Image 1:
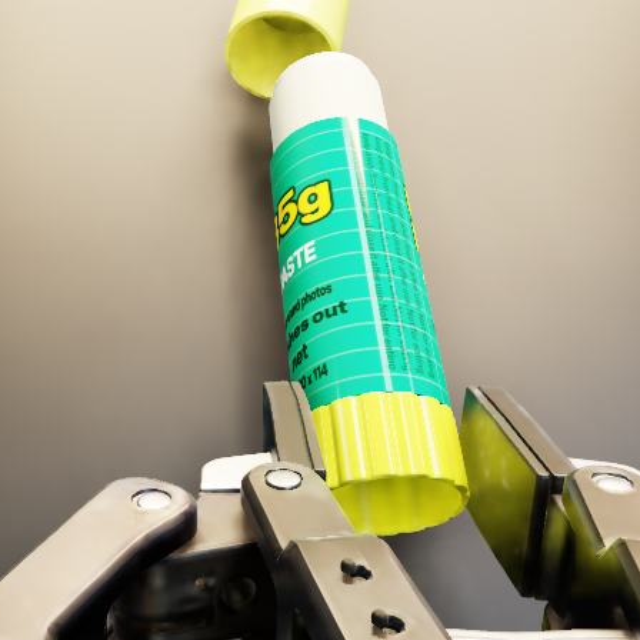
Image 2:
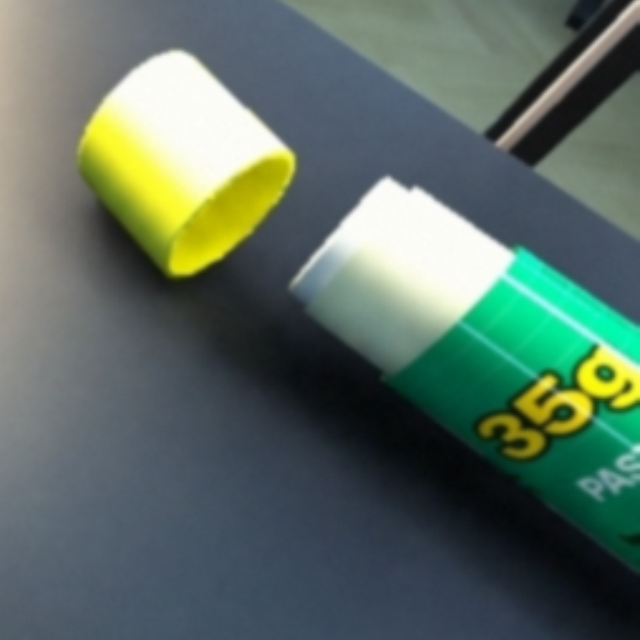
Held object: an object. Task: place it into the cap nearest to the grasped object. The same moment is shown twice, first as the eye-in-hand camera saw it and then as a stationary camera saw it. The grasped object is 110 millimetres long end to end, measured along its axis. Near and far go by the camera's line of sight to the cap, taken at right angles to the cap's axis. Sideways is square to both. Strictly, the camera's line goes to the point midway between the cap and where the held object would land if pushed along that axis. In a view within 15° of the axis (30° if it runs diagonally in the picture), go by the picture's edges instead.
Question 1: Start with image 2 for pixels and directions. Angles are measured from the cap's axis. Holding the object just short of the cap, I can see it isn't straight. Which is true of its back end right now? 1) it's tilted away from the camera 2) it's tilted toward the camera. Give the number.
1
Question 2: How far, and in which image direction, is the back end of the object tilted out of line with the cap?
8° to the right
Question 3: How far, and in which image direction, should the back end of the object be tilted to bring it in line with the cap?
8° to the left
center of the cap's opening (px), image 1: (280,59)
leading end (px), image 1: (322,90)
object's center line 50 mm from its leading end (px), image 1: (346,249)
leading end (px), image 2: (334,236)
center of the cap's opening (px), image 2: (228,220)
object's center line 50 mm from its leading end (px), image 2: (568,405)
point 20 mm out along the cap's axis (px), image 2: (298,293)
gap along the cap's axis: 14.4 mm
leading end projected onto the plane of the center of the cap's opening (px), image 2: (283,185)
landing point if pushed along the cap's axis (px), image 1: (330,51)
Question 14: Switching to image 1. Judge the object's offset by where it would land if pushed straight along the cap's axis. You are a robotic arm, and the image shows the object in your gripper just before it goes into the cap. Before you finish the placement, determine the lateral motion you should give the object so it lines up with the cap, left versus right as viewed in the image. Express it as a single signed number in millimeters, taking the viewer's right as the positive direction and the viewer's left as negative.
-12.2 mm
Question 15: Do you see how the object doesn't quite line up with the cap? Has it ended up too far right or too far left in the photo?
It's ended up too far right.
